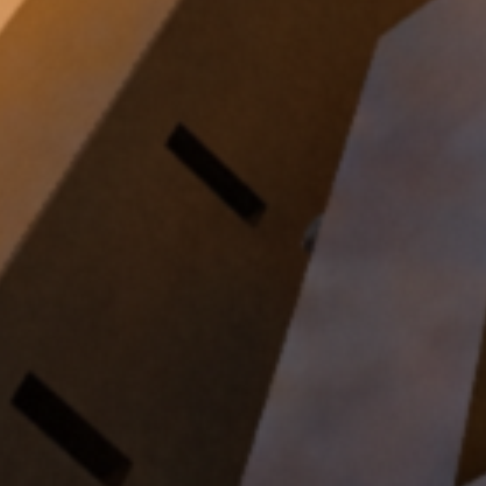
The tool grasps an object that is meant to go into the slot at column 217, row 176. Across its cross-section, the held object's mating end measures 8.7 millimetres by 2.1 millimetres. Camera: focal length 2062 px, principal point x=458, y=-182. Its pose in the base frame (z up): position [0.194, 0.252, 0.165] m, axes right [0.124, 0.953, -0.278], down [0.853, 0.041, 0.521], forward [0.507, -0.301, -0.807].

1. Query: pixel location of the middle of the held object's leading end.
x=325, y=259
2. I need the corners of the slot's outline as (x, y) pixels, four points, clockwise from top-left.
x=179, y=121, x=268, y=205, x=254, y=231, x=164, y=145
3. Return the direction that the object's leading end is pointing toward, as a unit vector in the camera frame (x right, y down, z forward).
[-0.69, 0.55, 0.47]
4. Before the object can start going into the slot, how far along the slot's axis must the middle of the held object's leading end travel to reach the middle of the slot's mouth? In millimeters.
4.0 mm
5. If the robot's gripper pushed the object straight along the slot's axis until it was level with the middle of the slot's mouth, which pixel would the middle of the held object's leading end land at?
x=290, y=279
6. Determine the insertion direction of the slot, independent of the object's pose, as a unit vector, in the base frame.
[0.60, -0.80, 0.00]
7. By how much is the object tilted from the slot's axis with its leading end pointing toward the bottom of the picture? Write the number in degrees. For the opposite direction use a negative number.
3
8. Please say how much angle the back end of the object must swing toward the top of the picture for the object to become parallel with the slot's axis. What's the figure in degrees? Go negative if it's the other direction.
-3
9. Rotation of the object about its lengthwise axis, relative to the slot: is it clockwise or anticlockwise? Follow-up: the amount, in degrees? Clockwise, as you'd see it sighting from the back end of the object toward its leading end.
5° anticlockwise
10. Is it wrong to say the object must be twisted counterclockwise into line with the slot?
Yes
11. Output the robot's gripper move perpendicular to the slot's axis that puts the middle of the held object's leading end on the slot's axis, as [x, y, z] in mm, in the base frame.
[-7.1, -5.4, -2.4]
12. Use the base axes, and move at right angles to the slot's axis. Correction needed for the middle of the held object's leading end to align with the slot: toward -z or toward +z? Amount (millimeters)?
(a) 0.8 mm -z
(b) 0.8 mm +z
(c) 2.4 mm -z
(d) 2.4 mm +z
c
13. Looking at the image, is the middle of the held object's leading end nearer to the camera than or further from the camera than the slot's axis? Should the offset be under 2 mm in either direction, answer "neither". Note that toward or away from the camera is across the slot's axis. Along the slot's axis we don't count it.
neither
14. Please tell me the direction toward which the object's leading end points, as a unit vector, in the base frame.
[0.62, -0.78, 0.10]
